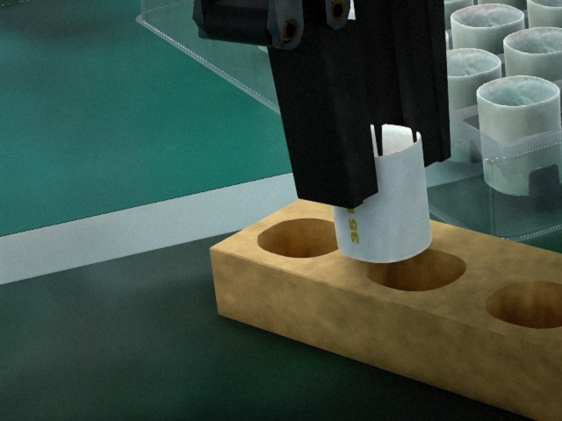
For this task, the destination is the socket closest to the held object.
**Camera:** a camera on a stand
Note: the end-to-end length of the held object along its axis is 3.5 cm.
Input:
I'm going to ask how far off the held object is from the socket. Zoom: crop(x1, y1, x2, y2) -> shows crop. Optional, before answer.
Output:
crop(250, 120, 500, 370)
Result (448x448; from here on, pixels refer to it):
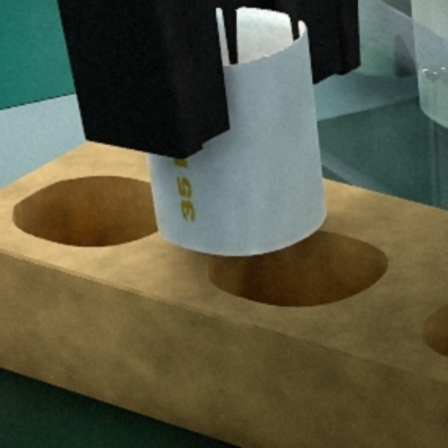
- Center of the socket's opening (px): (295, 266)
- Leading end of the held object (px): (240, 225)
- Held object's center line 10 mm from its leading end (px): (233, 172)
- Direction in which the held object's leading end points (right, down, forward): [0.14, 0.92, 0.37]
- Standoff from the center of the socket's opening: 7.0 mm
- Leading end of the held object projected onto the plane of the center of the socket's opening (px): (244, 262)
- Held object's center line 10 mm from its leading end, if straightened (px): (235, 173)

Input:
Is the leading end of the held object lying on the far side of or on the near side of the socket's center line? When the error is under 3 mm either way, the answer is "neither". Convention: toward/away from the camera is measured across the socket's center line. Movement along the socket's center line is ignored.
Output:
Far side

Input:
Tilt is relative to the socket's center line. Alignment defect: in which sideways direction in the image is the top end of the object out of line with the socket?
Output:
Left

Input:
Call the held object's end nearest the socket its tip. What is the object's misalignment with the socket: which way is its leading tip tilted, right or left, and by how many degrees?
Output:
Right, 2 degrees

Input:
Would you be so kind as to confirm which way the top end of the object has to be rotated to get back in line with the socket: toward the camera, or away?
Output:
Toward

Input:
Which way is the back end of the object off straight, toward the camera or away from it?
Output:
Away from the camera, by 2°.
